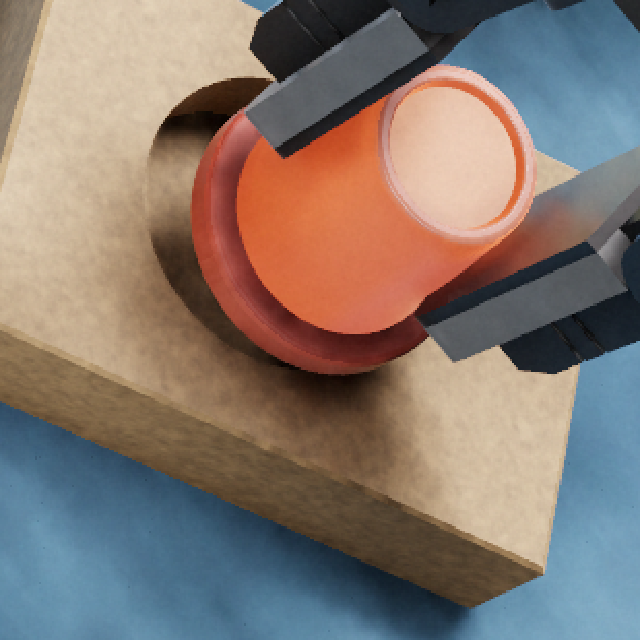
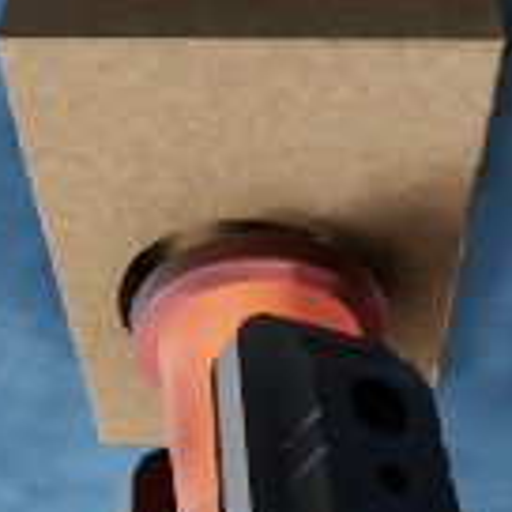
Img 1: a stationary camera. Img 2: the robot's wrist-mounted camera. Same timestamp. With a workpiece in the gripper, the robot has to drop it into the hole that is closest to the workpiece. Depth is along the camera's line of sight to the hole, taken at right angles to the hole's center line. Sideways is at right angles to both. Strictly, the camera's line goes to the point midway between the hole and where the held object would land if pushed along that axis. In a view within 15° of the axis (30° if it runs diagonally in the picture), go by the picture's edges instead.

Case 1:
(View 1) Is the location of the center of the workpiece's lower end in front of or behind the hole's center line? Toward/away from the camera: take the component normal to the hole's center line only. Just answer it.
Behind

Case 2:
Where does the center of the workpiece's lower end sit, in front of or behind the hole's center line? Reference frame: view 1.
Behind
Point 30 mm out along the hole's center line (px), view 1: x=422, y=124
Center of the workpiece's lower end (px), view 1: x=318, y=234
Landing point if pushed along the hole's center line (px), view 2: x=258, y=298
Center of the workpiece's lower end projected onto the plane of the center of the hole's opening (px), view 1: x=302, y=245
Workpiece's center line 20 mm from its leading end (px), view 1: x=407, y=183
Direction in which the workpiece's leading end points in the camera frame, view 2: [-0.04, -0.80, 0.60]

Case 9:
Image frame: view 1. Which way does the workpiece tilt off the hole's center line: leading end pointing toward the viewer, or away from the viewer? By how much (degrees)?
5° away

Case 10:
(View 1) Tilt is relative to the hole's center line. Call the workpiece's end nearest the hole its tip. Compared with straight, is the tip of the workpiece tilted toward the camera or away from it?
The tip is tilted 5° away from the camera.
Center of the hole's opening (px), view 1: x=280, y=221
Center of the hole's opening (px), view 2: x=247, y=313
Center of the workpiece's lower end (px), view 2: x=257, y=318
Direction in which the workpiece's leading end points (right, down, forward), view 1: [-0.46, 0.26, 0.85]

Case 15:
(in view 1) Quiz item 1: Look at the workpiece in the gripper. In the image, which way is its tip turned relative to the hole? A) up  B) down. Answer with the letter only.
A

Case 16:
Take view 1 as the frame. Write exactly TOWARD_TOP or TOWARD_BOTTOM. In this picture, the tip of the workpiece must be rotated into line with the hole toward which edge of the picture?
TOWARD_BOTTOM
